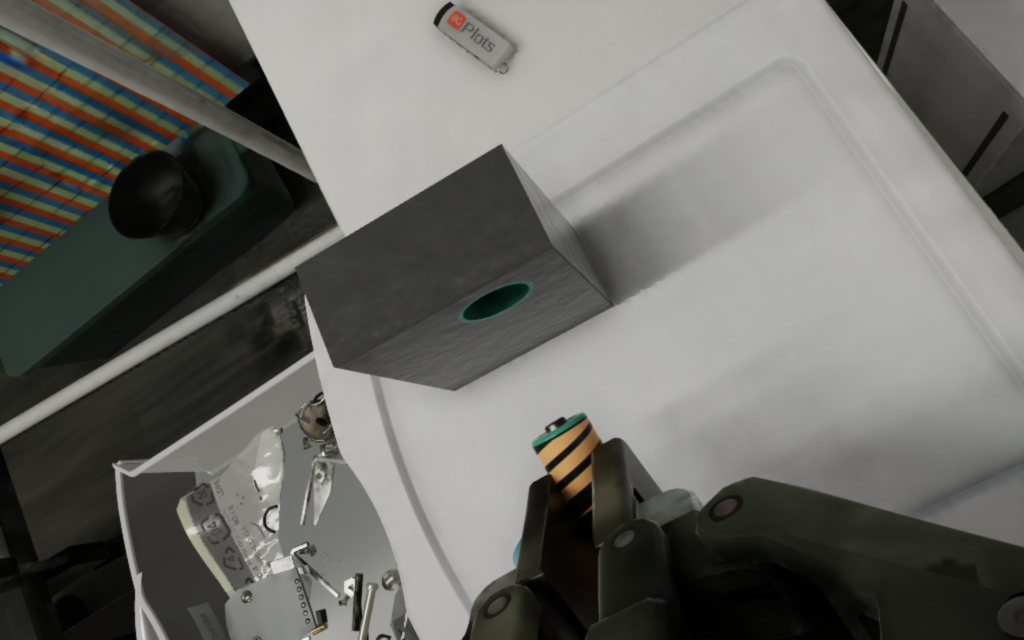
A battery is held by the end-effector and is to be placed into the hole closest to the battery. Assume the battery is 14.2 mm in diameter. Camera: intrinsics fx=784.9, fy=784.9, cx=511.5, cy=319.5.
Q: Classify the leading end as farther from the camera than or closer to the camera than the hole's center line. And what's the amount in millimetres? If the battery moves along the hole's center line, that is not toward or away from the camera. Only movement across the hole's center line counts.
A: 4.7 mm closer
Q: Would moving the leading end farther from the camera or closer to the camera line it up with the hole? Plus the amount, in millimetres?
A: 4.7 mm farther
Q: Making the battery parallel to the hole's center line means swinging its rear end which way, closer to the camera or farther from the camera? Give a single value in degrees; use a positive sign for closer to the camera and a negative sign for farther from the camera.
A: 12
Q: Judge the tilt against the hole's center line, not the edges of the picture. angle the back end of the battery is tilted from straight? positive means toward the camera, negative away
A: -12°
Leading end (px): x=553, y=421
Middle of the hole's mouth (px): x=496, y=302
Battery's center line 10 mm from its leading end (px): x=576, y=460
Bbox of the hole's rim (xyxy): [463, 283, 529, 320]
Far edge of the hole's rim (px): x=500, y=311
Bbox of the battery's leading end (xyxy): [528, 406, 579, 437]
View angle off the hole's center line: 72°
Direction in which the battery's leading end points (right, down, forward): [-0.51, -0.86, 0.08]
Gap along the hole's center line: 33.0 mm
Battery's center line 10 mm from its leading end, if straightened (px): x=573, y=462
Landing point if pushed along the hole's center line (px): x=495, y=296
